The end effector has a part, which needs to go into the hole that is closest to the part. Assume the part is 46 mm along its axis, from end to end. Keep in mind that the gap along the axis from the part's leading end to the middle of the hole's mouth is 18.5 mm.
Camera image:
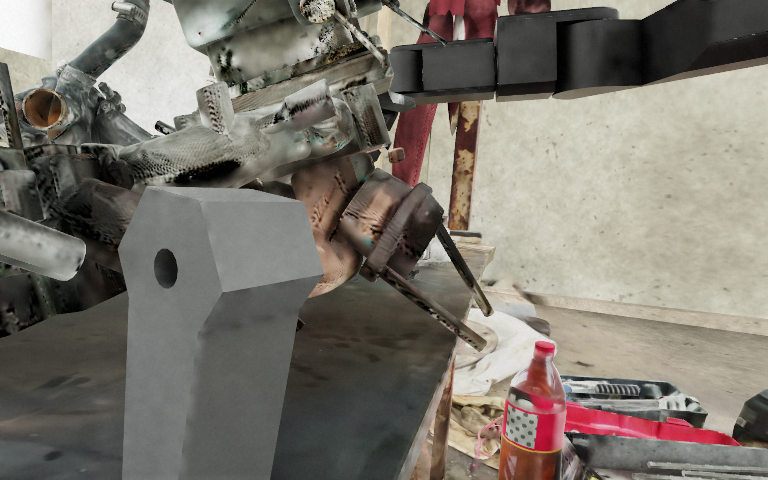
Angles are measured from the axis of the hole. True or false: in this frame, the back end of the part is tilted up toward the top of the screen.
True

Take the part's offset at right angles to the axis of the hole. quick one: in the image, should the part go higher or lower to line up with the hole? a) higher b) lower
b

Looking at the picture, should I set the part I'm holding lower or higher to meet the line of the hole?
lower

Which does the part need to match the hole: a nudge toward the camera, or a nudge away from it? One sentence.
It needs a nudge toward the camera.

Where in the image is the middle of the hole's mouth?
[165, 268]

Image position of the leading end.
[74, 261]

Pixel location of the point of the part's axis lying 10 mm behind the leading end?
[19, 241]

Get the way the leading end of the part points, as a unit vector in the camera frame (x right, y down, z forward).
[0.52, 0.37, 0.77]

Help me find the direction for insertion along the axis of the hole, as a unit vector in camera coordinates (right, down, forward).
[0.54, -0.06, 0.84]

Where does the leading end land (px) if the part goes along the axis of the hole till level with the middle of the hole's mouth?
[161, 253]
